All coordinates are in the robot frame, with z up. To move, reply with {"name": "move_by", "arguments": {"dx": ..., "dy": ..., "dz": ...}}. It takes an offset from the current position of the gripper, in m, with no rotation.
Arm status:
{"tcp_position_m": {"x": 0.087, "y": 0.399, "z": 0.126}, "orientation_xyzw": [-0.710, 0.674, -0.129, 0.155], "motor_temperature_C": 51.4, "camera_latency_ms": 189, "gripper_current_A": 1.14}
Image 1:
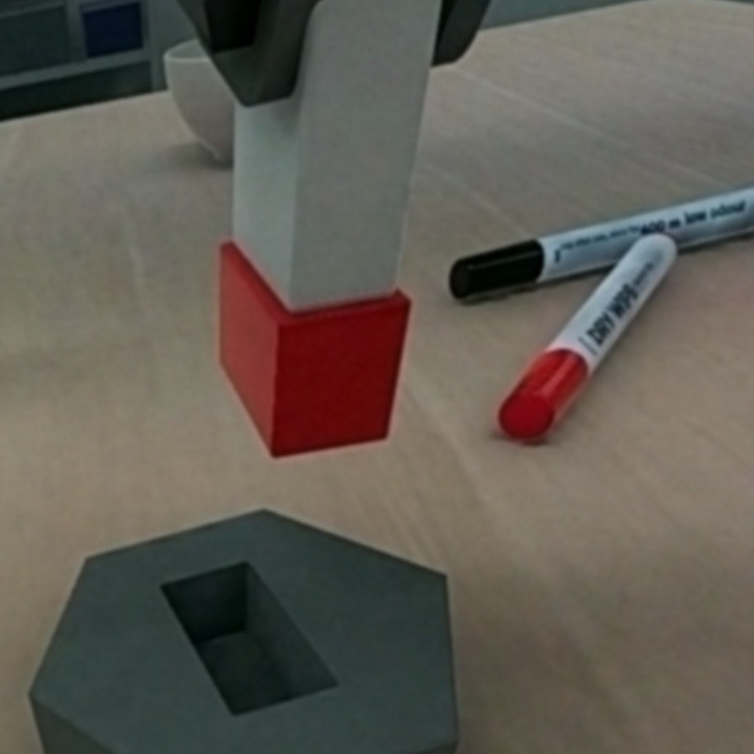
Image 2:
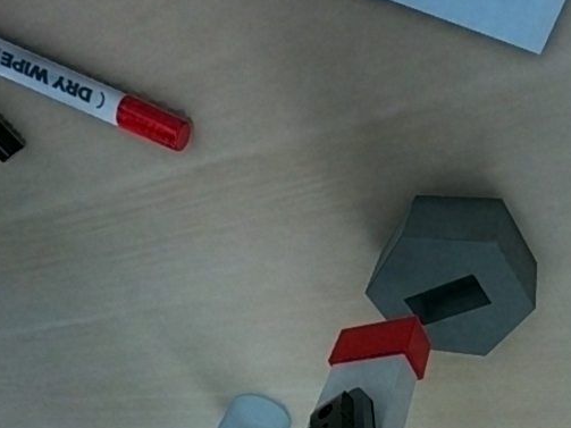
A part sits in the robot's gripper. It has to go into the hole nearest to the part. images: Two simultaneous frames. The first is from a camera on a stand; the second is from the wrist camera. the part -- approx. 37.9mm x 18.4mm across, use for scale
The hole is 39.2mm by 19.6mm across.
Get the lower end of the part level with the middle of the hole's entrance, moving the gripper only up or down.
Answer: {"name": "move_by", "arguments": {"dx": 0.000, "dy": 0.000, "dz": -0.035}}
